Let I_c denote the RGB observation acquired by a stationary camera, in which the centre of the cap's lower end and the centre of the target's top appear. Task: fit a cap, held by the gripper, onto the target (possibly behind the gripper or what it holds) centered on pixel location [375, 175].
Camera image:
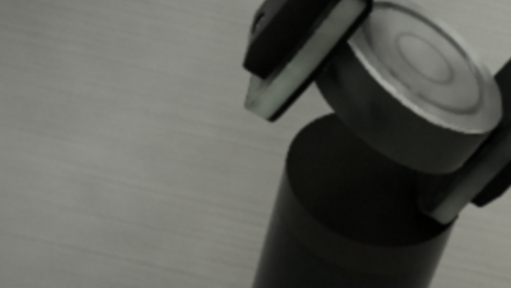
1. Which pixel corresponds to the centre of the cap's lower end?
(389, 100)

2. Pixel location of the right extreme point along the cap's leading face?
(466, 155)

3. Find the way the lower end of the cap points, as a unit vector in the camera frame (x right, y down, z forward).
[-0.57, 0.67, 0.47]

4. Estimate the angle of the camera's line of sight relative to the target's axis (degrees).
44 degrees

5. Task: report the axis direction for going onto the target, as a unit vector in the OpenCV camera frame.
[-0.23, 0.68, 0.70]

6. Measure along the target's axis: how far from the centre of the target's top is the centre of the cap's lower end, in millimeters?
24.1 mm

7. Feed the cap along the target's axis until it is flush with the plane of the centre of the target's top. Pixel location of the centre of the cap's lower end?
(364, 176)

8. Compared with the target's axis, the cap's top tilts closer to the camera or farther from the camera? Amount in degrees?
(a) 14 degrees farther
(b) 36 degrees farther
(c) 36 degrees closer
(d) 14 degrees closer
a

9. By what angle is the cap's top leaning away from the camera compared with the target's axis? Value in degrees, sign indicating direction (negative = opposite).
14

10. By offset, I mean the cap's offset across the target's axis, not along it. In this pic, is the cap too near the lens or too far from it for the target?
Too near

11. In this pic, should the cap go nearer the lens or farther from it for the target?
Farther
